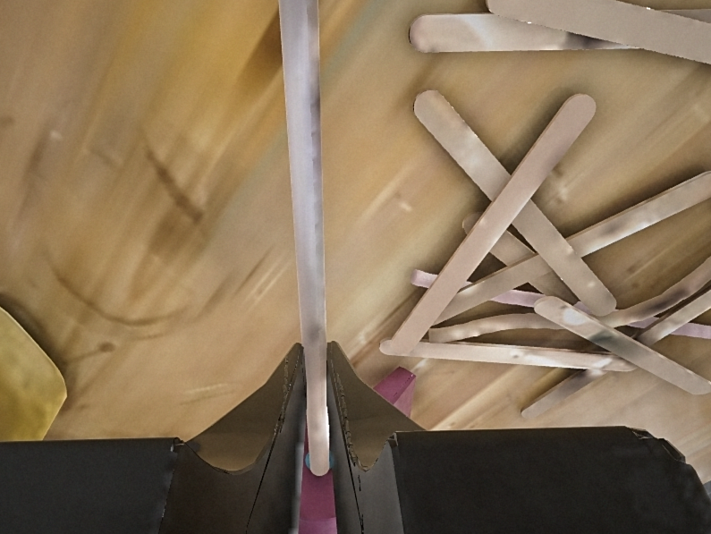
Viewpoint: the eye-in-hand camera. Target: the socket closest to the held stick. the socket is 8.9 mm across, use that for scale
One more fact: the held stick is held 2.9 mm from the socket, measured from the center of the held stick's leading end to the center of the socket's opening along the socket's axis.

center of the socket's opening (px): (319, 459)
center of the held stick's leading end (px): (319, 467)
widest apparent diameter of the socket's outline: 24 px
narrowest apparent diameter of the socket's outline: 21 px
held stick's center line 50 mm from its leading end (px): (315, 376)
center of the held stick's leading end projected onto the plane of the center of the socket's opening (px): (319, 471)
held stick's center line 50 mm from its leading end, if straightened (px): (317, 372)
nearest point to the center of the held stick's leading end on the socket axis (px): (319, 455)
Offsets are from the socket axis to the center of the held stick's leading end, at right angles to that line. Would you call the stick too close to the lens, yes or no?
Yes
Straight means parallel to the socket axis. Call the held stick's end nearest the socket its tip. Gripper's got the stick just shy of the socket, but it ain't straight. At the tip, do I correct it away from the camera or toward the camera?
Toward
